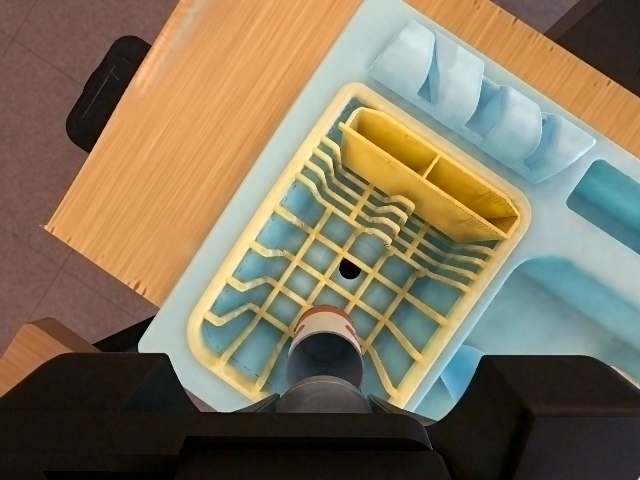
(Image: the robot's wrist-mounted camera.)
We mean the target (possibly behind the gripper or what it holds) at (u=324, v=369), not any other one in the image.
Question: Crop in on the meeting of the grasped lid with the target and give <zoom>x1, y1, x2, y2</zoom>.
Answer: <zoom>230, 240, 470, 480</zoom>
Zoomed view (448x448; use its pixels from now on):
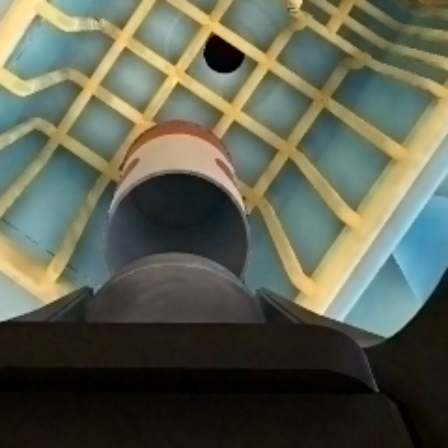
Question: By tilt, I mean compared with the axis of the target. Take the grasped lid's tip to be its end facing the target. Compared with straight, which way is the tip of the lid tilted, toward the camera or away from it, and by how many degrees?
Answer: Toward the camera, 12°
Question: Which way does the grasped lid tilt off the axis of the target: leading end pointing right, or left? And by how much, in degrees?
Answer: left, 2°
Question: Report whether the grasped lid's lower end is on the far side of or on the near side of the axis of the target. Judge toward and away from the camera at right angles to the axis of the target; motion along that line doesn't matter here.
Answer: far side
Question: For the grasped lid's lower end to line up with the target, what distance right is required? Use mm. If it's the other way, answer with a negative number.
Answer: 0.2
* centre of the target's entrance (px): [177, 242]
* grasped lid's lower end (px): [174, 321]
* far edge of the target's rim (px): [175, 312]
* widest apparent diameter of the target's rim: 142 px
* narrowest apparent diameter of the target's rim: 137 px
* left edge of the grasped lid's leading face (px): [92, 319]
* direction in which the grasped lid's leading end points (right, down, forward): [0.00, -0.24, 0.97]
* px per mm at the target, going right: 3.4
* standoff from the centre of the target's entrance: 23.1 mm
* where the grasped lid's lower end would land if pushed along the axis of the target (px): [175, 271]
